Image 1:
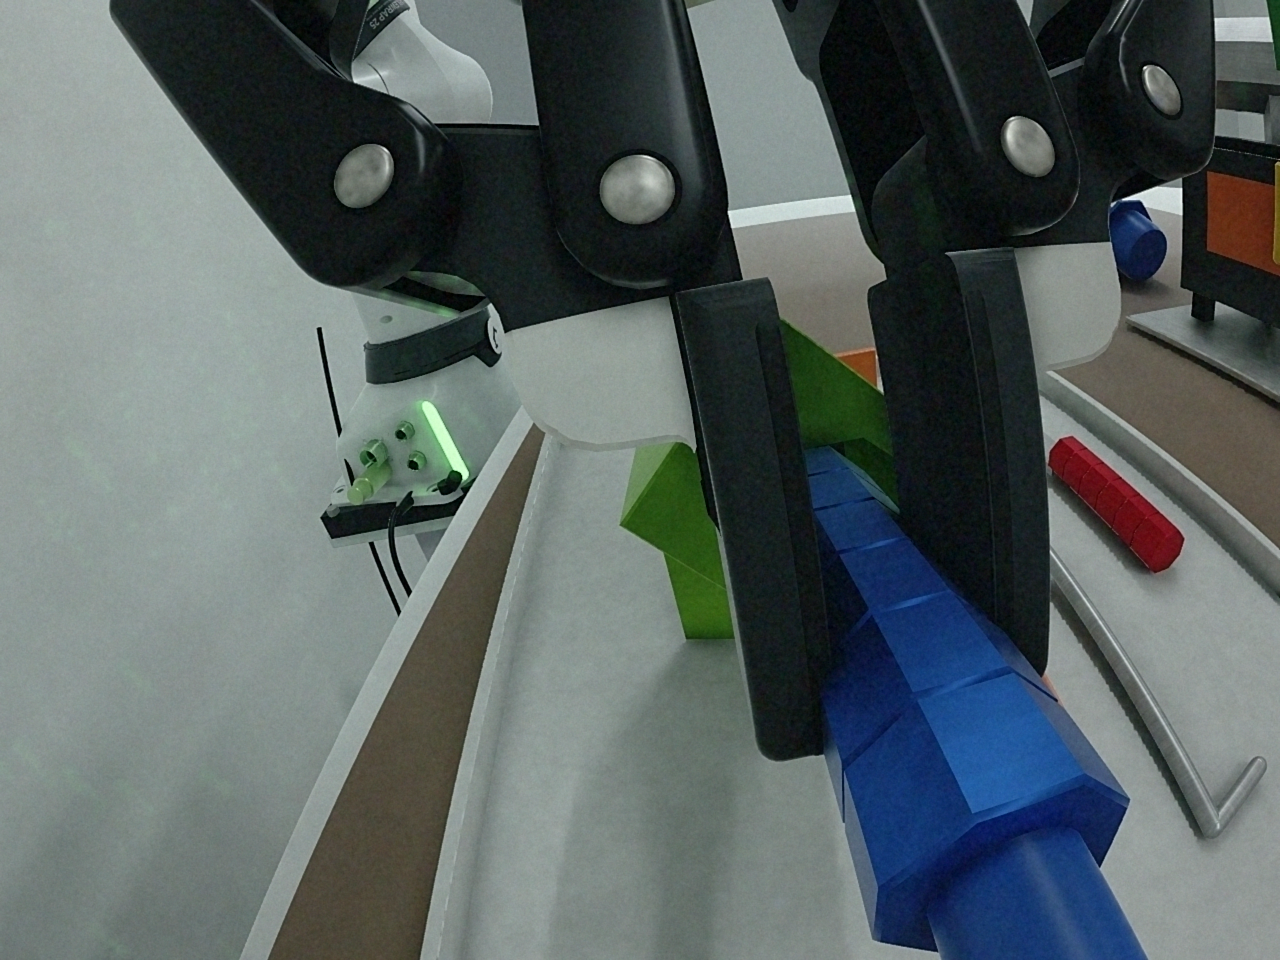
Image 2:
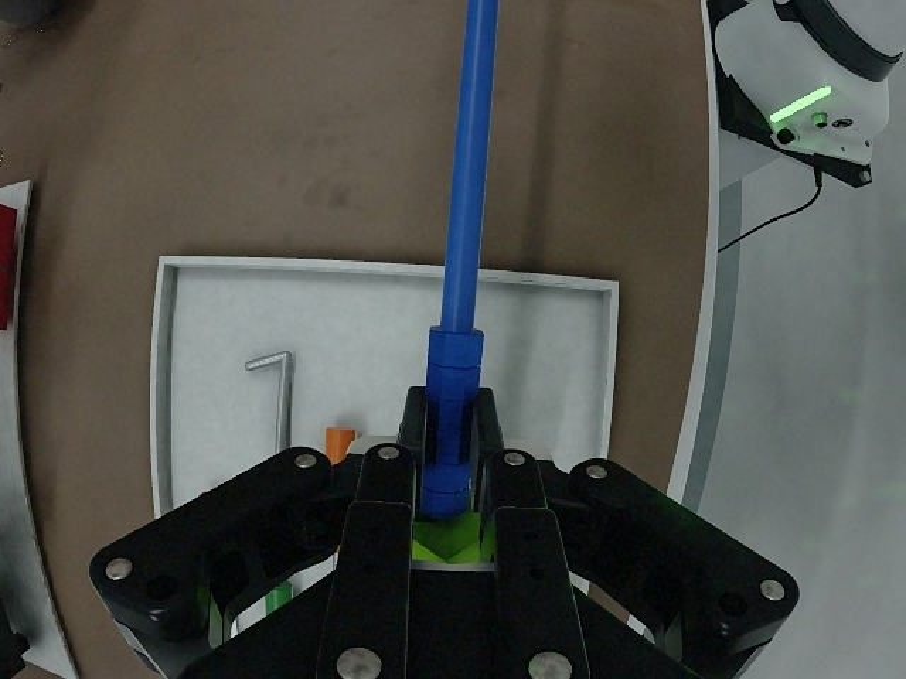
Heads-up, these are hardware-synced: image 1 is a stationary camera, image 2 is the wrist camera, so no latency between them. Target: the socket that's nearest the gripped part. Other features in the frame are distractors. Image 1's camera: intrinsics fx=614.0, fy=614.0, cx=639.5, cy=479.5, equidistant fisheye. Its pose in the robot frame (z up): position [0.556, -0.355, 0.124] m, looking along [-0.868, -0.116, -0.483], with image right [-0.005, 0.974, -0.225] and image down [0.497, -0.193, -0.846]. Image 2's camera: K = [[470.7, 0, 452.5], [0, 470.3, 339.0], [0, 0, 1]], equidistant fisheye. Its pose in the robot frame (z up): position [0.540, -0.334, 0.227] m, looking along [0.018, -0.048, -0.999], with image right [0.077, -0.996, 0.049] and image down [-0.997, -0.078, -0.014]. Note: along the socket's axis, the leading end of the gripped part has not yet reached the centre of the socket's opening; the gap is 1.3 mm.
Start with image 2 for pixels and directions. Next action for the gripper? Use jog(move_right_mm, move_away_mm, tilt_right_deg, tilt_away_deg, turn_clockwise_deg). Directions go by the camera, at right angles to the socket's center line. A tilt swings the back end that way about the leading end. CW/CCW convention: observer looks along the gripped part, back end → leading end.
jog(-5.9, 1.8, -1, -4, 0)
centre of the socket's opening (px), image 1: [850, 505]
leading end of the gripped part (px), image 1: [811, 504]
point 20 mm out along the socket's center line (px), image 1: [899, 559]
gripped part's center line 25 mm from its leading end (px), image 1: [862, 594]
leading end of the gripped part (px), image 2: [441, 507]
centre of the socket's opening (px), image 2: [424, 506]
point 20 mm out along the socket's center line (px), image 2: [426, 455]
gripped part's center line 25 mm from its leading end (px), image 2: [447, 439]
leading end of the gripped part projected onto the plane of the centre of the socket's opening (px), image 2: [441, 510]
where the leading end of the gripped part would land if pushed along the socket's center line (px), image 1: [809, 501]
